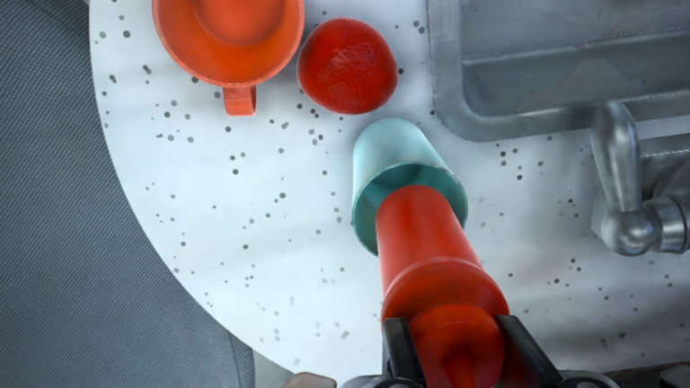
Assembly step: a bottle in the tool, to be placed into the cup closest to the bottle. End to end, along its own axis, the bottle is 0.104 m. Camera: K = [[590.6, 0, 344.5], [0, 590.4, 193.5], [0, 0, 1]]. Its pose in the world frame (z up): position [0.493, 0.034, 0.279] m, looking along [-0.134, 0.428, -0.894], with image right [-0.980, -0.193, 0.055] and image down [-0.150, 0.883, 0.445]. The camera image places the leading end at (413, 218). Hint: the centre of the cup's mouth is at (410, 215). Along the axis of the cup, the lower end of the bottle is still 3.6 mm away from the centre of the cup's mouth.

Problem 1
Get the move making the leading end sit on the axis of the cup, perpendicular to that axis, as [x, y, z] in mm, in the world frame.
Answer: [0.7, 0.3, 0.0]

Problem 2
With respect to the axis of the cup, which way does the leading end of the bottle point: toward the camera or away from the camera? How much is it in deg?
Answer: away, 4°

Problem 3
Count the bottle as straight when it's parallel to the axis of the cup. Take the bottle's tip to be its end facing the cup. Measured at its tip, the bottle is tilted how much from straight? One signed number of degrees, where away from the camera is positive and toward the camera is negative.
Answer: +4°

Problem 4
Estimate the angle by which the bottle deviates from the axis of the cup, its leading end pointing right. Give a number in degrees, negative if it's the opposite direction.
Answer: 1

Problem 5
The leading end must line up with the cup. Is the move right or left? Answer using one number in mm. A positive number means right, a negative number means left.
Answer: -0.7

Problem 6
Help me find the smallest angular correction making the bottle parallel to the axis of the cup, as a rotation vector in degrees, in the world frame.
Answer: [-3, -3, 0]
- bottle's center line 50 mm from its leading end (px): (433, 283)
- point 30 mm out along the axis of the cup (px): (422, 254)
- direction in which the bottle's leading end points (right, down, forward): [-0.02, -0.39, 0.92]
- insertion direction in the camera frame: [-0.05, -0.44, 0.89]
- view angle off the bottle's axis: 26°
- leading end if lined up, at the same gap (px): (411, 219)
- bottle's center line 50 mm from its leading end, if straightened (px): (437, 292)
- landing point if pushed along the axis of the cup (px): (412, 214)
